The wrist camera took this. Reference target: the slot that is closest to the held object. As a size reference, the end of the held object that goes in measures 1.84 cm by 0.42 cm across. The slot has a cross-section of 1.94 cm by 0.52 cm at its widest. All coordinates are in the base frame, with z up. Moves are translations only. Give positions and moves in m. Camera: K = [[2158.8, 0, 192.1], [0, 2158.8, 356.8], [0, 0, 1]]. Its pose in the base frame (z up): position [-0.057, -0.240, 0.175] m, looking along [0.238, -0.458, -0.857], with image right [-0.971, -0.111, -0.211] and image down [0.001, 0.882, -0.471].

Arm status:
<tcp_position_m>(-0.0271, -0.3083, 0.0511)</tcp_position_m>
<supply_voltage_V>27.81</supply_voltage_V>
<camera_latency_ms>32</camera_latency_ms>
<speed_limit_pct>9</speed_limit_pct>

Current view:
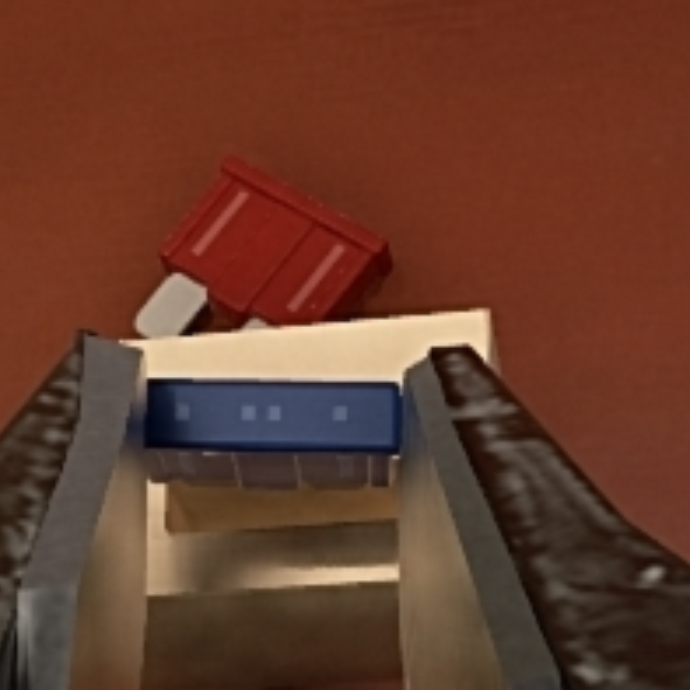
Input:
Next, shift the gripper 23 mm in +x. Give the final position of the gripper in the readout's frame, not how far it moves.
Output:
(-0.0041, -0.3083, 0.0511)
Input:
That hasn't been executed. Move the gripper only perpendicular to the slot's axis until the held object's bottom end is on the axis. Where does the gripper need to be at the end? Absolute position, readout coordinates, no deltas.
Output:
(-0.0275, -0.3083, 0.0511)
